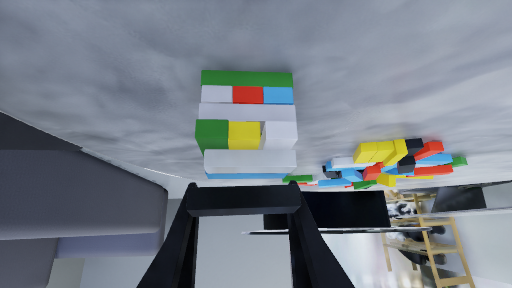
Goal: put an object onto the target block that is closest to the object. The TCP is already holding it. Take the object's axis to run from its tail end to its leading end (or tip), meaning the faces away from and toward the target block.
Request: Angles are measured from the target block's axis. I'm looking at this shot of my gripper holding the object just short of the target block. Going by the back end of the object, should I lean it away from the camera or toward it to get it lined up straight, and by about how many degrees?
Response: Away from the camera, 8°
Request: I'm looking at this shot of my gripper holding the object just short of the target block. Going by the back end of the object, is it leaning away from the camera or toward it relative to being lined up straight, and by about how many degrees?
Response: Toward the camera, 8°
